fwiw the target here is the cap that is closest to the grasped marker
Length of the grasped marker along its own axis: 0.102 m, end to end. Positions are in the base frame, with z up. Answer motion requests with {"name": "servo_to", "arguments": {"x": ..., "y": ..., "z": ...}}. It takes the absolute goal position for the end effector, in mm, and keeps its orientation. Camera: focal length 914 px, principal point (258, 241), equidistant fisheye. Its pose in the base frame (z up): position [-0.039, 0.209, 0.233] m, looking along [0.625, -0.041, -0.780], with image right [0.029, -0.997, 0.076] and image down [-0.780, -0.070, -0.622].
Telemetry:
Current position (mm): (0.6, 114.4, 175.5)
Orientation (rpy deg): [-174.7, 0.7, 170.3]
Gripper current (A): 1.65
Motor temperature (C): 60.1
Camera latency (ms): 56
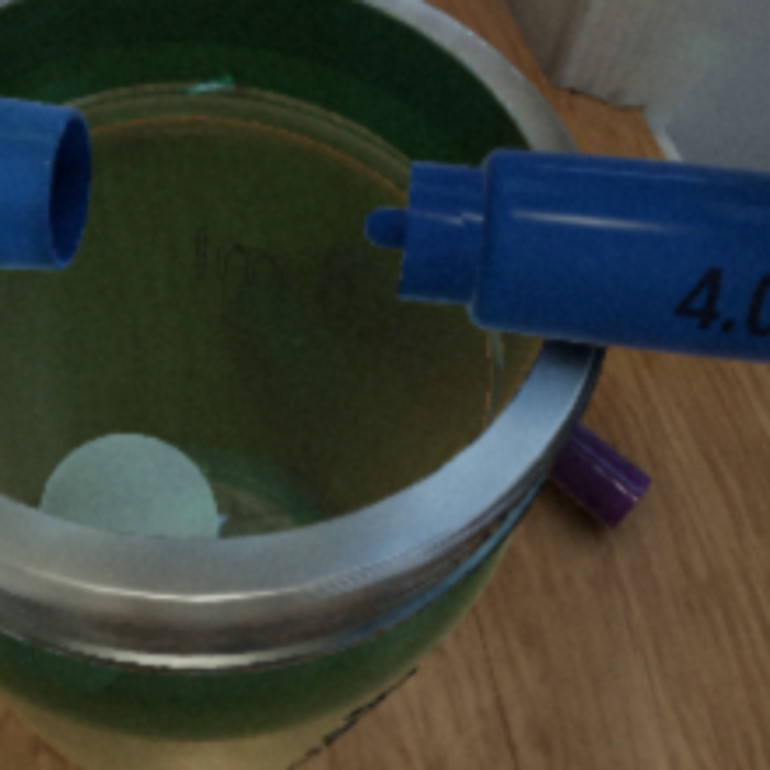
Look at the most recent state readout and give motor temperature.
60.1 C
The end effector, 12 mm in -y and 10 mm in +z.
{"name": "servo_to", "arguments": {"x": 0.6, "y": 102.4, "z": 185.5}}
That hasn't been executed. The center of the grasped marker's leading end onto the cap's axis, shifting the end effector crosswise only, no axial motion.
{"name": "servo_to", "arguments": {"x": -1.1, "y": 114.7, "z": 178.6}}
